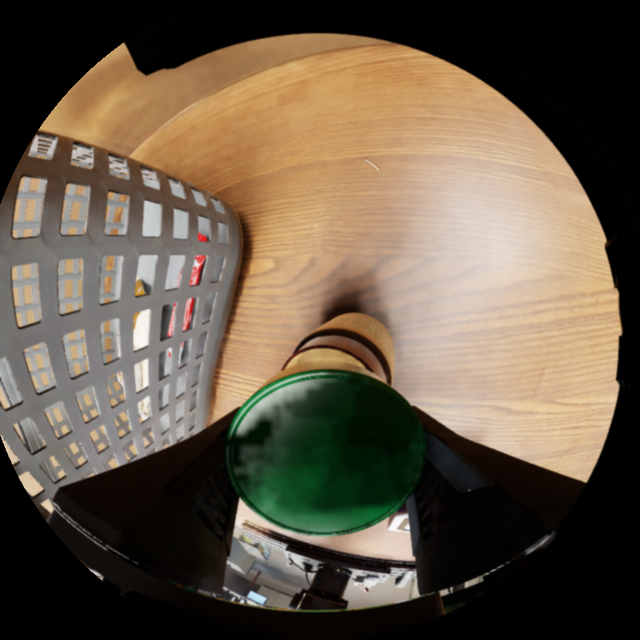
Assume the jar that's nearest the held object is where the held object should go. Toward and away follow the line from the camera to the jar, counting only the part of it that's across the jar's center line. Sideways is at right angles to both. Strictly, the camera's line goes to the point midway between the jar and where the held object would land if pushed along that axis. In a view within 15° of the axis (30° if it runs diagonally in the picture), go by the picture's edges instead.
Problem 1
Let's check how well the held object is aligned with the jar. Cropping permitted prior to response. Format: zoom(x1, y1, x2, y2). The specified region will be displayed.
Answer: zoom(220, 240, 540, 560)
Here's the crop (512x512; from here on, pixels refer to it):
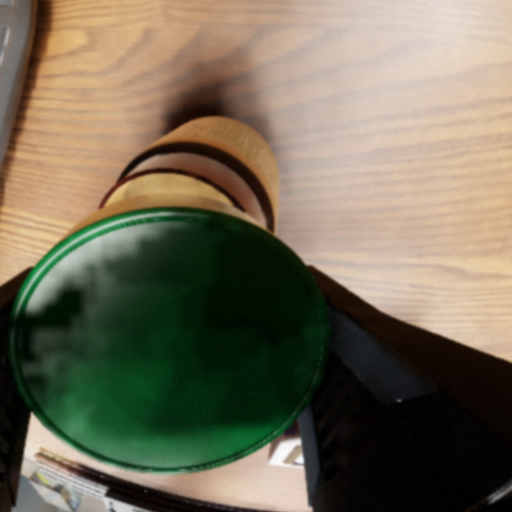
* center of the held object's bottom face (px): (168, 326)
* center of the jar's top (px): (171, 251)
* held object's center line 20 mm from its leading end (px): (170, 368)
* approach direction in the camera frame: [0.33, -0.19, 0.93]
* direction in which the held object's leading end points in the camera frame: [-0.01, 0.07, 1.00]
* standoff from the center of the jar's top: 37.6 mm
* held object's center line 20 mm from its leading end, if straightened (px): (137, 384)
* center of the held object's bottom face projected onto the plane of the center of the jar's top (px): (203, 253)
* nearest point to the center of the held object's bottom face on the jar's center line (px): (127, 320)
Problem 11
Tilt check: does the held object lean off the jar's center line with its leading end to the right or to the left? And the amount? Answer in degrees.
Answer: left, 11.0 degrees
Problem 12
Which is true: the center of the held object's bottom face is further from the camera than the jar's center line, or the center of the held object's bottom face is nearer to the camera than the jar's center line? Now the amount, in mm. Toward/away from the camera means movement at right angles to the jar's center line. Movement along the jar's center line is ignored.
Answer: nearer, 5.2 mm
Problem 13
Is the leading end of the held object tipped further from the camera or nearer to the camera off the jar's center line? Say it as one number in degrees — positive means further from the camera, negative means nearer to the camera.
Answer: 22.4
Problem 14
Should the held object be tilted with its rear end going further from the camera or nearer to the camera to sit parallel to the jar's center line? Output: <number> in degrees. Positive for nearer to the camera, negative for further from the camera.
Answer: -22.4
